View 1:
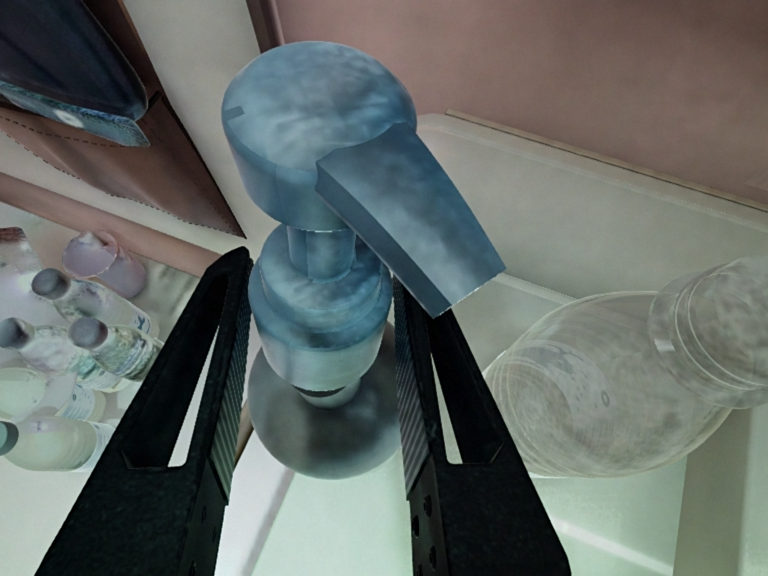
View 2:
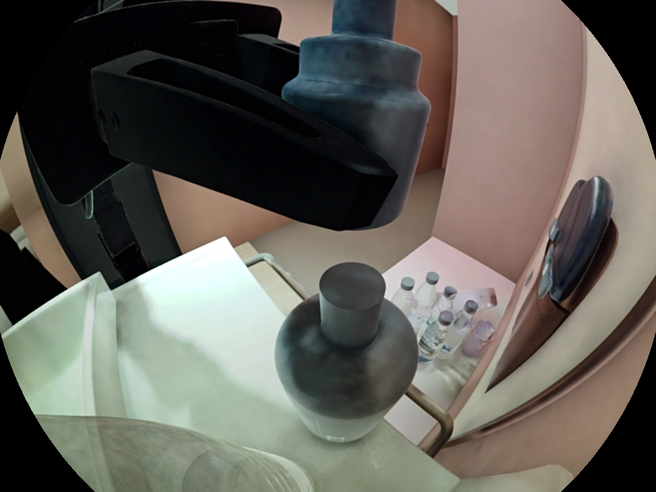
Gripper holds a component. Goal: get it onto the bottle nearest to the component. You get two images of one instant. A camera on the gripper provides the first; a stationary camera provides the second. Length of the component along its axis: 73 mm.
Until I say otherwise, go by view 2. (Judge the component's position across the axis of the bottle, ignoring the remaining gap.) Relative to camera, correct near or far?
Far

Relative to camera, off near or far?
Near

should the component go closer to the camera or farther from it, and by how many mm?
farther from the camera, 3.7 mm

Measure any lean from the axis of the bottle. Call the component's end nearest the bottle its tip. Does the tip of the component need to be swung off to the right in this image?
Yes.

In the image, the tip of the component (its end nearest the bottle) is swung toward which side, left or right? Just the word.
left

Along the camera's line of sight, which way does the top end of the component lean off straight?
Toward the camera

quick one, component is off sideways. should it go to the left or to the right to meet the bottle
to the right
